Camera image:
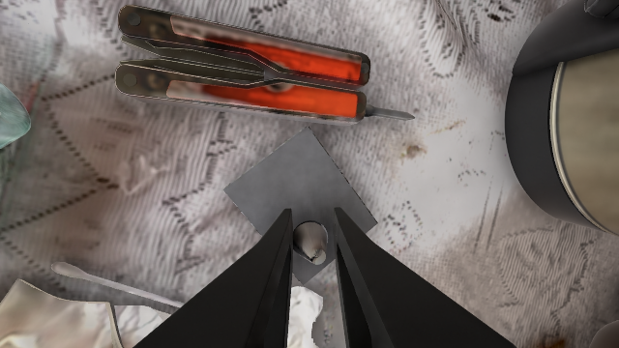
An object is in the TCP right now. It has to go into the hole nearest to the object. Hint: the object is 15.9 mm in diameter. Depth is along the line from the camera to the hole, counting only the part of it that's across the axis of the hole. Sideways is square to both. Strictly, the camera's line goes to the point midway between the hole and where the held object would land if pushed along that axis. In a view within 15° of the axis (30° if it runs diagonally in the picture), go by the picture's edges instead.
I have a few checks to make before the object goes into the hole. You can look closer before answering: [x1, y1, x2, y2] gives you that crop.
[250, 180, 350, 280]
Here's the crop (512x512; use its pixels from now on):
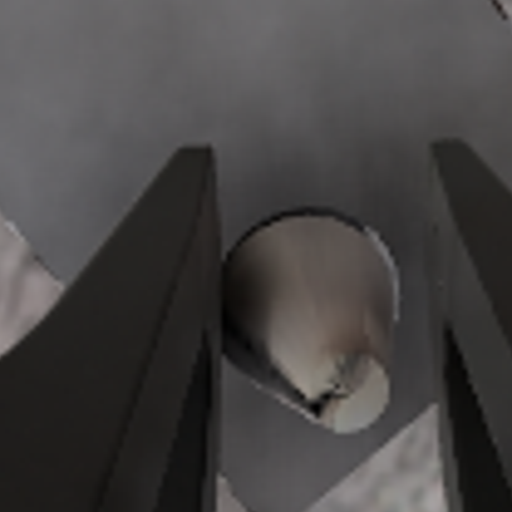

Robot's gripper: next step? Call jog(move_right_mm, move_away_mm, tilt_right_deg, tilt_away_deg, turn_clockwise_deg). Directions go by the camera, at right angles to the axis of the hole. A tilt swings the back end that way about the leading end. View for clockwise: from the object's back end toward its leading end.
jog(0.4, 3.1, 1, -2, 0)

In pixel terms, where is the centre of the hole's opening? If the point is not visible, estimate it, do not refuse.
(306, 301)

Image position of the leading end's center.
(304, 305)

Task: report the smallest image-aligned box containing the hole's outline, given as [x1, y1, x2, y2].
[211, 206, 399, 394]

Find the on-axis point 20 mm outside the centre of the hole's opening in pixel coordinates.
(356, 383)

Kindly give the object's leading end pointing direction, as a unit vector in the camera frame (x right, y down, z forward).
[-0.19, -0.11, 0.97]

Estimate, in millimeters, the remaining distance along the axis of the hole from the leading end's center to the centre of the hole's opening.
8 mm

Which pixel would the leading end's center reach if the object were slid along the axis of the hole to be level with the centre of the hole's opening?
(286, 276)
